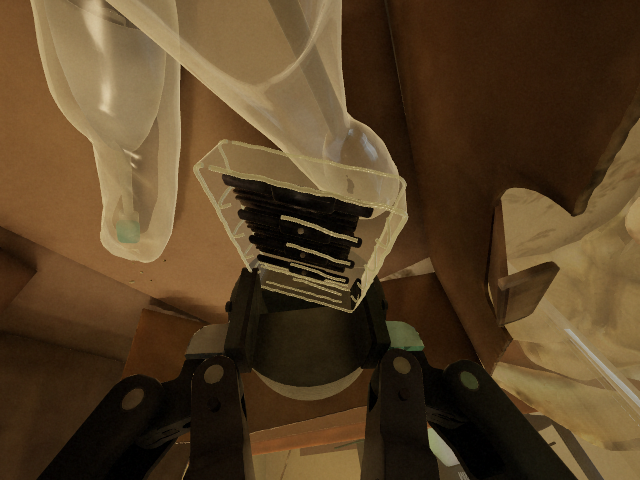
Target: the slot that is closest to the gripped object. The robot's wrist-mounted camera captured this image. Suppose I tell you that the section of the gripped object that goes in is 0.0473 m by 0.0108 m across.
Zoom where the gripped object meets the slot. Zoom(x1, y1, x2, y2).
zoom(190, 90, 470, 370)
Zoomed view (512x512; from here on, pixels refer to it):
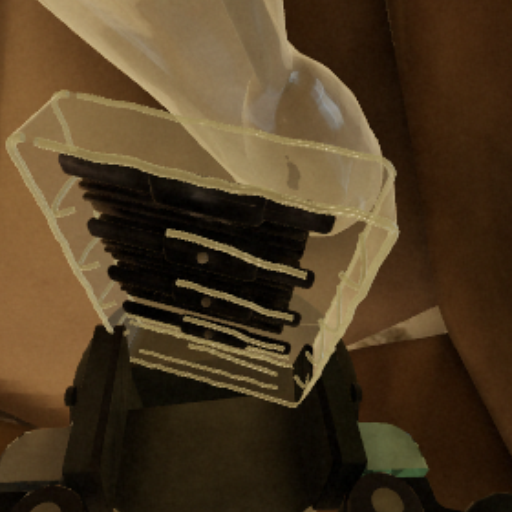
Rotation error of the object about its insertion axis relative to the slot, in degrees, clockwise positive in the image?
+22
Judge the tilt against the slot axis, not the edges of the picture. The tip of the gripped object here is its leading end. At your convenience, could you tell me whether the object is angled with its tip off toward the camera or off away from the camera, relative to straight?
Away
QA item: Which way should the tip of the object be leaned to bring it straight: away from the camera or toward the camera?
The tip should be leaned 10° toward the camera.
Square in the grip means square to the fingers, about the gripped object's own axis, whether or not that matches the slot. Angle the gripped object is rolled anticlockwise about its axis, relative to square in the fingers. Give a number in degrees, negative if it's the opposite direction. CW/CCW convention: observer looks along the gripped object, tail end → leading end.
-18
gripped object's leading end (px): [215, 366]
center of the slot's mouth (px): [215, 378]
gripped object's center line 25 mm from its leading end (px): [213, 327]
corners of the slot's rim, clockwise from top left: [126, 367], [297, 350], [306, 390], [124, 410]
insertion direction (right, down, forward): [0.00, 0.64, 0.77]
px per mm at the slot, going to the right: 3.7
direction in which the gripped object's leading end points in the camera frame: [-0.03, 0.51, 0.86]
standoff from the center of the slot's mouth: 7.4 mm
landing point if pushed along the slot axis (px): [216, 379]
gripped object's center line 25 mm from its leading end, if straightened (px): [211, 310]
